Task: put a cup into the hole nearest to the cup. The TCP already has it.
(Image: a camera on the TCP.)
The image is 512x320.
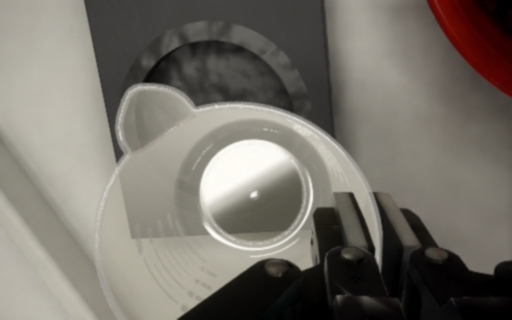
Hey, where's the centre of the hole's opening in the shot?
[213, 123]
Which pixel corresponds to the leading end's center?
[254, 194]
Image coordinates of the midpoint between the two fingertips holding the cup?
[357, 221]
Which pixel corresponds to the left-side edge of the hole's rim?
[135, 121]
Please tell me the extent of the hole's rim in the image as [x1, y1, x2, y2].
[135, 40, 294, 200]
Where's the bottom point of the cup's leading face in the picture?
[253, 256]
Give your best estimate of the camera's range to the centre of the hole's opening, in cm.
23.5 cm
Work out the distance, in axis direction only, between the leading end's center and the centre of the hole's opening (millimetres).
7
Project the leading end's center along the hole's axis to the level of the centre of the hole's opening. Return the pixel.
[256, 188]
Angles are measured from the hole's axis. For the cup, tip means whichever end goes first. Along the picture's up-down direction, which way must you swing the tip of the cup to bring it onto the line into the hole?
Upward
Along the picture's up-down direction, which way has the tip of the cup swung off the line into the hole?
Downward
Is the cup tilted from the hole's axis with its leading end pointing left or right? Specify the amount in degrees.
5.2° left
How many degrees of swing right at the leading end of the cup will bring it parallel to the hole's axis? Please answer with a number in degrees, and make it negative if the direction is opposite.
+5.2
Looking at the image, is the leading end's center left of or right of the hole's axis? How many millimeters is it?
20 mm right
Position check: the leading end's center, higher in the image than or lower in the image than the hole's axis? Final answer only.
Lower
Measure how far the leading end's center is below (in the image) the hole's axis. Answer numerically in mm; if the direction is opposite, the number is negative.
+30
